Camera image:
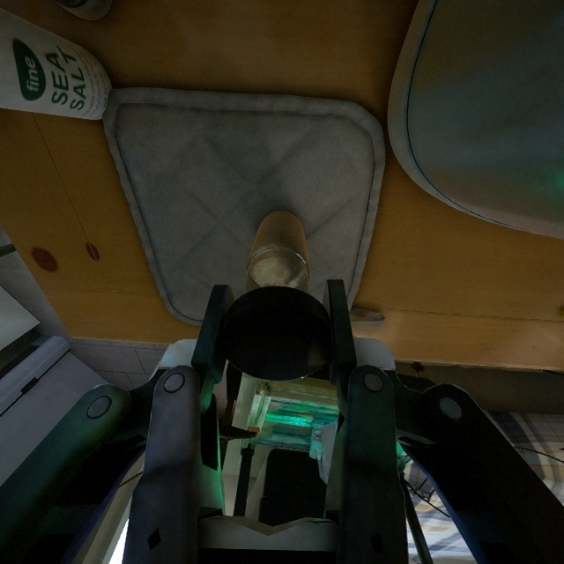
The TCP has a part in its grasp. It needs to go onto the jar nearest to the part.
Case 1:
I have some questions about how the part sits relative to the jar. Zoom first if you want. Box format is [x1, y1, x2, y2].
[200, 230, 370, 400]
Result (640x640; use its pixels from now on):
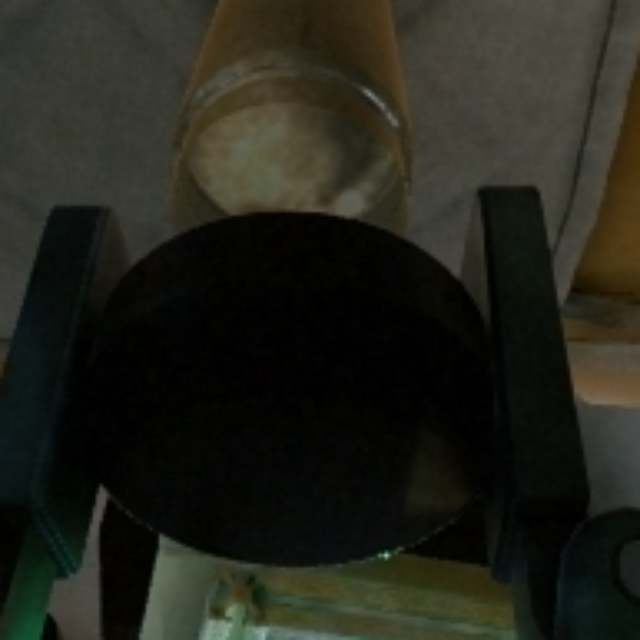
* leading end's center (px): (292, 367)
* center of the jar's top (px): (288, 212)
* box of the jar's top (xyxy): [168, 103, 409, 306]
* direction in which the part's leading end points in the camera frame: [0.02, -0.56, 0.83]
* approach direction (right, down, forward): [0.03, -0.52, 0.85]
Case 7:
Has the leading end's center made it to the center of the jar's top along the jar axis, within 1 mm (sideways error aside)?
no
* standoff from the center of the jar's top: 35.2 mm
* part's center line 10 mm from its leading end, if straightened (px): (287, 437)
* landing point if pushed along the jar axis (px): (304, 200)
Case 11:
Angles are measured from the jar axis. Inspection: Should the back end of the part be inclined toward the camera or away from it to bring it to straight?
The back end should be inclined 3° toward the camera.
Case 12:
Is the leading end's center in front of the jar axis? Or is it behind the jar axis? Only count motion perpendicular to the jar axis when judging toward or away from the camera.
in front
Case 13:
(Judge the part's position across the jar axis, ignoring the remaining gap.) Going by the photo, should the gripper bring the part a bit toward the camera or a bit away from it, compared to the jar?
A bit away from the camera, 2.3 mm.
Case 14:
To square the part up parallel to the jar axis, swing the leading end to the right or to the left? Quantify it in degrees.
right, 1 degree
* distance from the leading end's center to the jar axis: 3.2 mm
